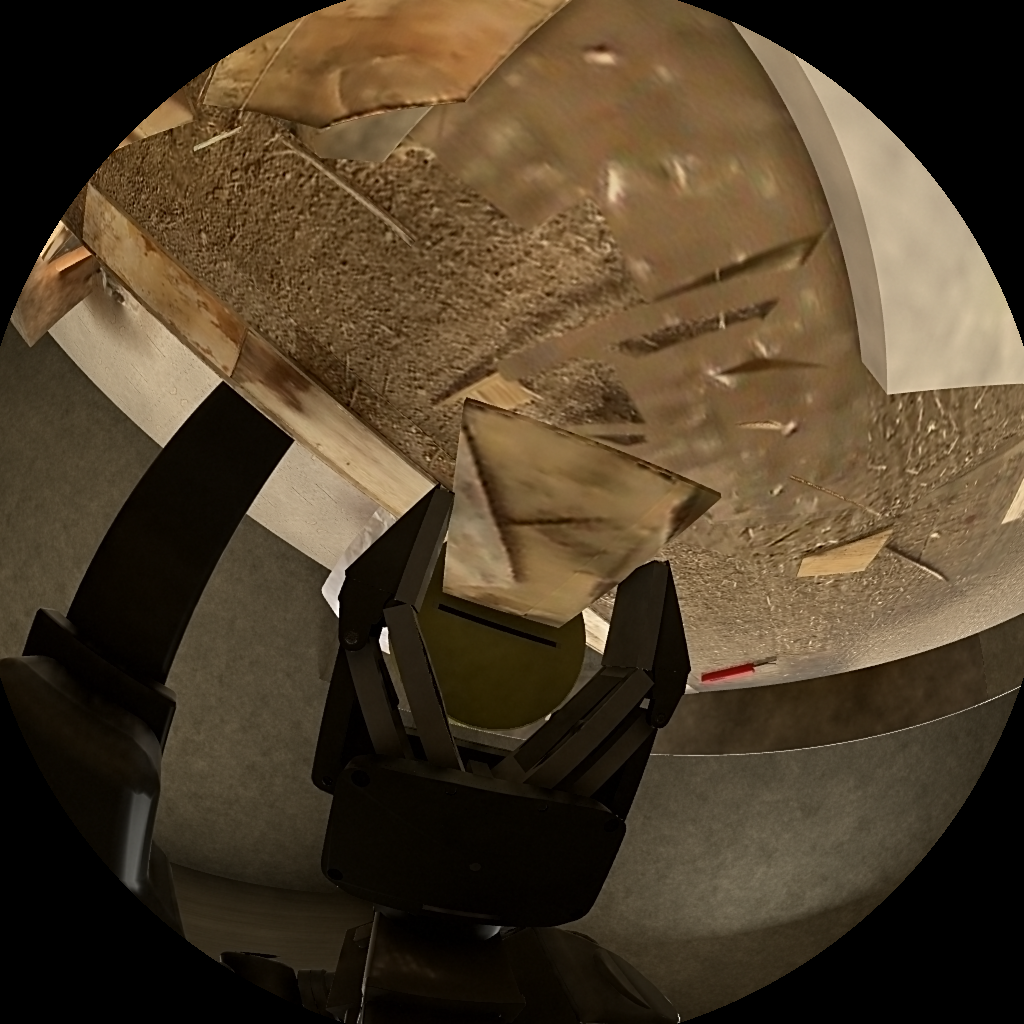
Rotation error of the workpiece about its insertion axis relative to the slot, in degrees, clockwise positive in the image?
+2
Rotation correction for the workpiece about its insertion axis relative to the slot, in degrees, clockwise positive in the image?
-2
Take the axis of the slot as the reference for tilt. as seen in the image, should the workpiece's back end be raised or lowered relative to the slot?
it should be lowered.
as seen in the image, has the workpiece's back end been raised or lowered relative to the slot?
it's been raised.
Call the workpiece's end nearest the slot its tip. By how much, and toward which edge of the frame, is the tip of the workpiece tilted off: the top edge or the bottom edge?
11° toward the bottom edge
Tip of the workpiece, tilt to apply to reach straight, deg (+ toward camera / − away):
2°
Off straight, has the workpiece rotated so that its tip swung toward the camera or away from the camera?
Away from the camera
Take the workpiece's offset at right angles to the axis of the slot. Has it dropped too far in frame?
No
